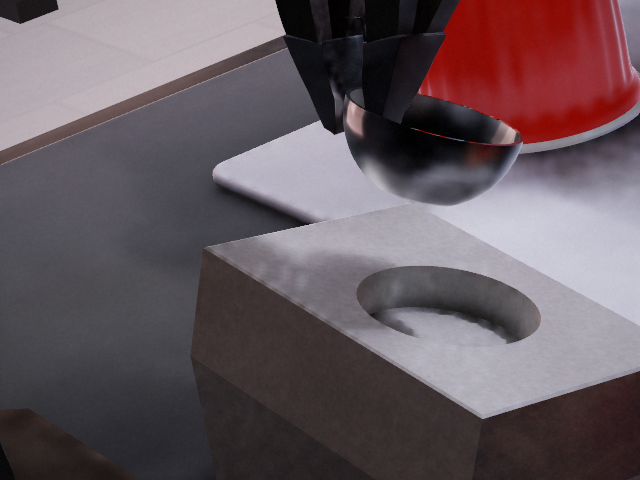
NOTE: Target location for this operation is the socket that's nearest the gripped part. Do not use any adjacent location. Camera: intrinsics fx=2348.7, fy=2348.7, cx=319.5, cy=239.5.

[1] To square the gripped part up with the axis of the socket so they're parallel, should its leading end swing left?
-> no

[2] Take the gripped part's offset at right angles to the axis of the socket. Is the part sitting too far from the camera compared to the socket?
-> Yes

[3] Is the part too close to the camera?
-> No.

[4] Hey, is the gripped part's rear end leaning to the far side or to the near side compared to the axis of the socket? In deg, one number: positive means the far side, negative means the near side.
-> 8

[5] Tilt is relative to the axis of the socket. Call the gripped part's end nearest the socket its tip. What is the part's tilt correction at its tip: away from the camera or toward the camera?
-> The tip needs 8° away from the camera.

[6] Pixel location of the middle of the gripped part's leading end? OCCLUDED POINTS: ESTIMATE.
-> (414, 191)

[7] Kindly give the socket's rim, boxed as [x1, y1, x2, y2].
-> [356, 265, 541, 346]

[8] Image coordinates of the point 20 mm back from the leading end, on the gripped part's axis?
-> (432, 123)

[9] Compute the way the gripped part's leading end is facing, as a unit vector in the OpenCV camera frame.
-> [-0.24, 0.93, 0.26]

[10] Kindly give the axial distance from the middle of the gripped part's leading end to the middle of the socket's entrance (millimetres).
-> 29.5 mm

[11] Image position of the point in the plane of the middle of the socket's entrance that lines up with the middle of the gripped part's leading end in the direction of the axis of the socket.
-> (399, 286)
